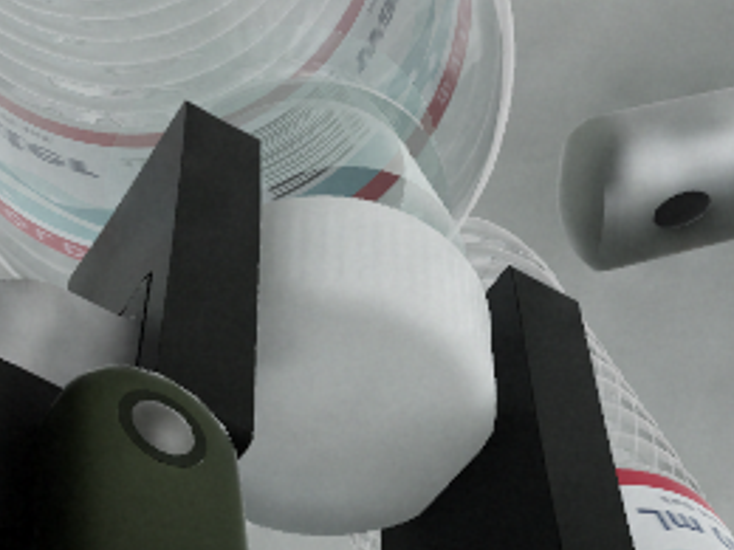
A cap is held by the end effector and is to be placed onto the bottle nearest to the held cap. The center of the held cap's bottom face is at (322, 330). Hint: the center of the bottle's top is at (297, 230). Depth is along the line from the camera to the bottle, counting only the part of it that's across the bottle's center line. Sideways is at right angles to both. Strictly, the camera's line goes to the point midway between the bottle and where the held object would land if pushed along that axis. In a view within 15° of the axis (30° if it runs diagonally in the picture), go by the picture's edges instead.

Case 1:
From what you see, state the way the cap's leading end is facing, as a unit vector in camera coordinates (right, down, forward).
[0.05, -0.58, 0.81]

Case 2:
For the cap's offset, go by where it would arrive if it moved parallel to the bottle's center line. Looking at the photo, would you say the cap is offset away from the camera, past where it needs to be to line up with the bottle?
Yes

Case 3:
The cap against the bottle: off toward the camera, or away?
away

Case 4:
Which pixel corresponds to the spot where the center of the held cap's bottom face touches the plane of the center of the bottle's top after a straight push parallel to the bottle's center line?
(292, 263)

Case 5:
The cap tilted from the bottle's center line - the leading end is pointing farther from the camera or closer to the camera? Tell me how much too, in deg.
1 deg closer

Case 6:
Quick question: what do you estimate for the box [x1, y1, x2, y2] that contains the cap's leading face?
[158, 196, 489, 450]

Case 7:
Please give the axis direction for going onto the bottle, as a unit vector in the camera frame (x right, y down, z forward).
[-0.19, -0.47, 0.86]

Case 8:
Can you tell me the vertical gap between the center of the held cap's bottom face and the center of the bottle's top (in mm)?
11.3

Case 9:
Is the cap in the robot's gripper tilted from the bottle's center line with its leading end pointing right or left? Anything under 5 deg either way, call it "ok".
Right

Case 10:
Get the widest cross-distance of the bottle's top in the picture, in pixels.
322

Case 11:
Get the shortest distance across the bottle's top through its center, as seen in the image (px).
270

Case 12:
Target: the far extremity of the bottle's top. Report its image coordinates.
(351, 349)

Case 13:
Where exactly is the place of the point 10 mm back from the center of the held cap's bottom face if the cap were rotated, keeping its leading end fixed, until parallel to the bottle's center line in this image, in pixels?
(353, 399)
